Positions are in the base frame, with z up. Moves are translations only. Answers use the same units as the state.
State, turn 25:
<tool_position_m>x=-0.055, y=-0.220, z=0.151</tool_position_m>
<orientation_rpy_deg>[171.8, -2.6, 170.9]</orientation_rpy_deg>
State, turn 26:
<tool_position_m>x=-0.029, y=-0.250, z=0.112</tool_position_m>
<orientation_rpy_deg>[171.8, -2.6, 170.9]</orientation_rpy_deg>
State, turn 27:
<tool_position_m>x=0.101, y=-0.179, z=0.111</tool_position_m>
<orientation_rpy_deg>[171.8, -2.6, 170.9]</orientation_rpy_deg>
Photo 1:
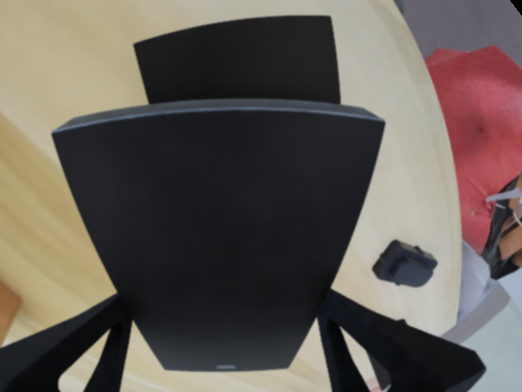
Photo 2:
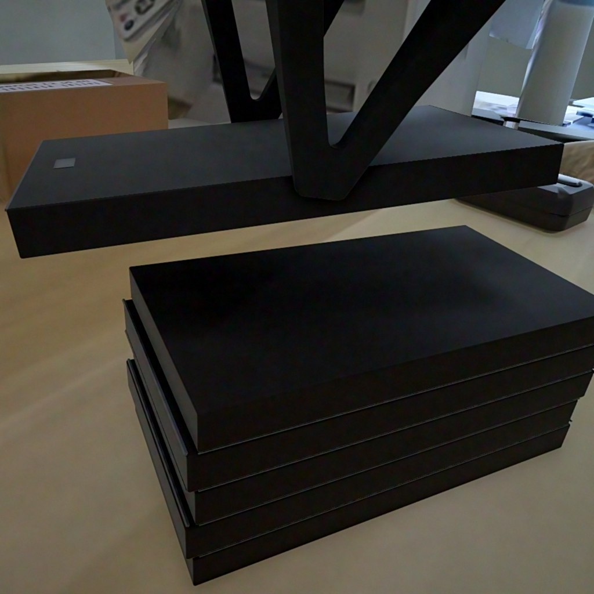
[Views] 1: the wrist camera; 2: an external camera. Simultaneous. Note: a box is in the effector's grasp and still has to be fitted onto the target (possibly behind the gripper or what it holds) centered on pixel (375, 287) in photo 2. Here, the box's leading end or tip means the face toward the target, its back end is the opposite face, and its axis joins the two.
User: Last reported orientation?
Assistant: [171.8, -2.6, 170.9]
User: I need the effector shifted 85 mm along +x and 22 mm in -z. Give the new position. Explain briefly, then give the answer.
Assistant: Now at x=0.101, y=-0.179, z=0.111
Move by x=0.085, y=0.000, z=-0.022
x: 0.101 + 0.085 = 0.186
y: -0.179 + 0.000 = -0.179
z: 0.111 - 0.022 = 0.089
So: x=0.186, y=-0.179, z=0.089
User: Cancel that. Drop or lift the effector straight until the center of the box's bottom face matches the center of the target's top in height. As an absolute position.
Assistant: x=0.101, y=-0.179, z=0.076
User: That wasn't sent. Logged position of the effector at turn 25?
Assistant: x=-0.055, y=-0.220, z=0.151
